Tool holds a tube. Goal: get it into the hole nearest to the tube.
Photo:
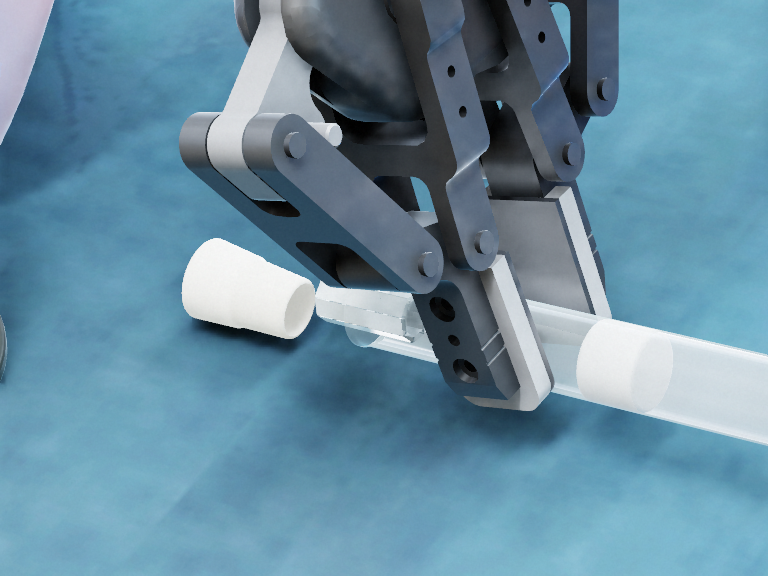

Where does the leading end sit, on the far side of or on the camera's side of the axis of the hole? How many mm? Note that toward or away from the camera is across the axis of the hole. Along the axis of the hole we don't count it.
far side, 3.5 mm
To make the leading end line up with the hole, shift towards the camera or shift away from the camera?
towards
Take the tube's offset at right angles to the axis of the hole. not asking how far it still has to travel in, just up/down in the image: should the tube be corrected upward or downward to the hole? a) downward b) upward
a
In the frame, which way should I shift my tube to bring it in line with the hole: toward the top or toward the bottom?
bottom
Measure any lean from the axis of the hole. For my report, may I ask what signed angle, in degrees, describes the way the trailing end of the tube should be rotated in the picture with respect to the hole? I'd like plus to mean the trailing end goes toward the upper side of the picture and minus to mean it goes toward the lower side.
-4.2°
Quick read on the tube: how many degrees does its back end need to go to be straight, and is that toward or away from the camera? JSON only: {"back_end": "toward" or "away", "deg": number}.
{"back_end": "away", "deg": 7.0}
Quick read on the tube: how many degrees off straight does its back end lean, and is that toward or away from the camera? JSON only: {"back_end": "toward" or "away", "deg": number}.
{"back_end": "toward", "deg": 7.0}
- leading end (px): (330, 295)
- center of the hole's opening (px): (299, 309)
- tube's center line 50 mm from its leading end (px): (510, 338)
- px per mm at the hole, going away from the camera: 2.0
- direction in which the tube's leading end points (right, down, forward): [-0.81, -0.19, 0.55]
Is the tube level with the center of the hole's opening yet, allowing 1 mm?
no
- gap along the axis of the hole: 4.6 mm
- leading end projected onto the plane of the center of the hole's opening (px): (313, 290)
